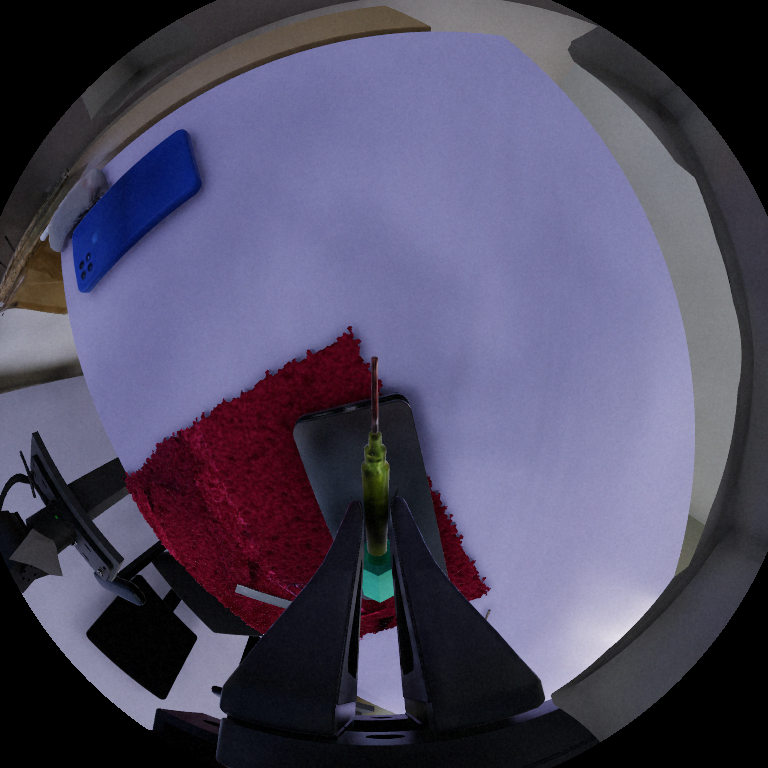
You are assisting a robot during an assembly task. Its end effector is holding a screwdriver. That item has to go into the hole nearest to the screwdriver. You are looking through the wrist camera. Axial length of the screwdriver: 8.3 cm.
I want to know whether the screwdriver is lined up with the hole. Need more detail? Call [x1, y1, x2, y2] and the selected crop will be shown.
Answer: [320, 470, 430, 580]
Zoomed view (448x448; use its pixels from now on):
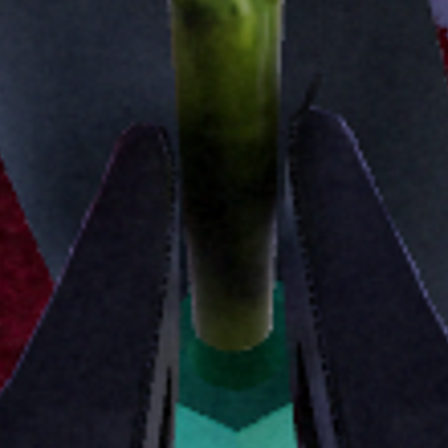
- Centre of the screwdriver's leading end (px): [232, 322]
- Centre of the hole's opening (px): [235, 351]
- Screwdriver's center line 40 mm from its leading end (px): [226, 51]
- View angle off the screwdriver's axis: 33°
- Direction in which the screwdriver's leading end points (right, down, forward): [0.00, 0.91, 0.41]
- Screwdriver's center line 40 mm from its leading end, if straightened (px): [218, 91]
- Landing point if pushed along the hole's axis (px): [235, 368]
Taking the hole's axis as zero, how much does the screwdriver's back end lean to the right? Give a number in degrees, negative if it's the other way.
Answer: 1
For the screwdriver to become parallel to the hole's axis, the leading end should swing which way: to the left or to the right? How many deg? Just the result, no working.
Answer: Right, 1°
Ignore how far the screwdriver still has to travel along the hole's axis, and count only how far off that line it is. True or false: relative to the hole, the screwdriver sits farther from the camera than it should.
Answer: False
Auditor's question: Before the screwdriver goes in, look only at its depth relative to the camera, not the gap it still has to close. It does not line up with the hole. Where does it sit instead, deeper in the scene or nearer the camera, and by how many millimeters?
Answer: Nearer the camera, 2.3 mm
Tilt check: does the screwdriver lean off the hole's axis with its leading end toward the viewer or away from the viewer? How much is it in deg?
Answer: Toward, 6°
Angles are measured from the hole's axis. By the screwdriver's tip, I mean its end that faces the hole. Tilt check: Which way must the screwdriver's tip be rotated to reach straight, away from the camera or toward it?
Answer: The tip must be rotated 6° away from the camera.
